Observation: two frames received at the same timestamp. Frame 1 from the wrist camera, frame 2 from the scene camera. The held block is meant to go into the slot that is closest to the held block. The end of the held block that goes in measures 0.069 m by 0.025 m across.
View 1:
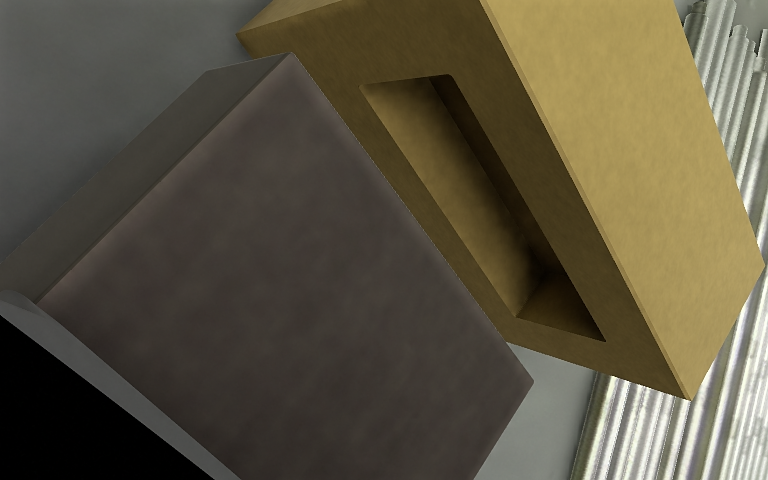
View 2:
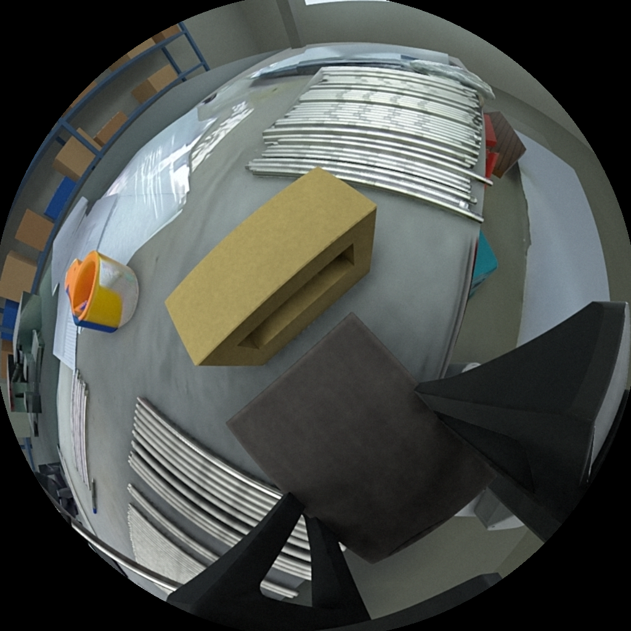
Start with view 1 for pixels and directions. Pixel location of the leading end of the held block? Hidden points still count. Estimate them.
[385, 237]
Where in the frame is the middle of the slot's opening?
[489, 221]
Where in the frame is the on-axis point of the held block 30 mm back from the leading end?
[261, 390]
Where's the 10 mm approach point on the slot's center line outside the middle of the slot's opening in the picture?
[461, 257]
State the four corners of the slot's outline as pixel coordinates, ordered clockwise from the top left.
[356, 85], [450, 73], [607, 342], [513, 316]
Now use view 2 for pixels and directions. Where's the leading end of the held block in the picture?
[291, 372]
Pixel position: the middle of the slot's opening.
[301, 301]
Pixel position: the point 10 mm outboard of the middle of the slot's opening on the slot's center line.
[314, 316]
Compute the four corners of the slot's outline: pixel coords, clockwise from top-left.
[236, 345], [353, 242], [354, 266], [260, 349]
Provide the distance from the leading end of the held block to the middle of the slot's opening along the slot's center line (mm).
25 mm
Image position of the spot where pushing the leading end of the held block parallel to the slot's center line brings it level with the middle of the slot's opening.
[258, 329]
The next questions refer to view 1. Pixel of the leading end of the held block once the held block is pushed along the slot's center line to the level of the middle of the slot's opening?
[472, 133]
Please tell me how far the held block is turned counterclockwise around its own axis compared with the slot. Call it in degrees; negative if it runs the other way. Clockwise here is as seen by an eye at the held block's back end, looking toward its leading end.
0
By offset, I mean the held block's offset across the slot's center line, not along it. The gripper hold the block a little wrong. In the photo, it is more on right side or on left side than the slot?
Left side
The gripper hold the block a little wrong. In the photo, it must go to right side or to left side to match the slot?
Right side
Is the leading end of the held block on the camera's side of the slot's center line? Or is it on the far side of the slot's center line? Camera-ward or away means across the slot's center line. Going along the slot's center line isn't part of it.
Camera's side
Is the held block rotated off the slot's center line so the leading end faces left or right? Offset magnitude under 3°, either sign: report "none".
none
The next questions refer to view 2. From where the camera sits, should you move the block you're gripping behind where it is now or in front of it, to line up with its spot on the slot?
Behind
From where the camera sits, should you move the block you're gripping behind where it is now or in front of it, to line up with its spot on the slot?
Behind
